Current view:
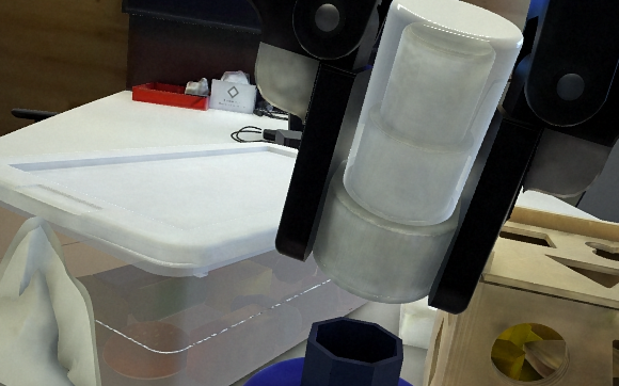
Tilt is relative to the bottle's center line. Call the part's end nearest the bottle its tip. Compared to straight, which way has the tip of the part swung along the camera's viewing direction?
Away from the camera

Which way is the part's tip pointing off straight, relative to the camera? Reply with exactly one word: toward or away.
away

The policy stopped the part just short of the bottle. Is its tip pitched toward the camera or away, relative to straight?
Its tip is pitched away from the camera.

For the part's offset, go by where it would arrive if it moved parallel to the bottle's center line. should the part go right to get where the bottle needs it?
no

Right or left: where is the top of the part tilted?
right

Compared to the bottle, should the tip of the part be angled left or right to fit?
Right.

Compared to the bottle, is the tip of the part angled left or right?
Left.

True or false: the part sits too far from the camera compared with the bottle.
True

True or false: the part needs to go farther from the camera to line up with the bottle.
False
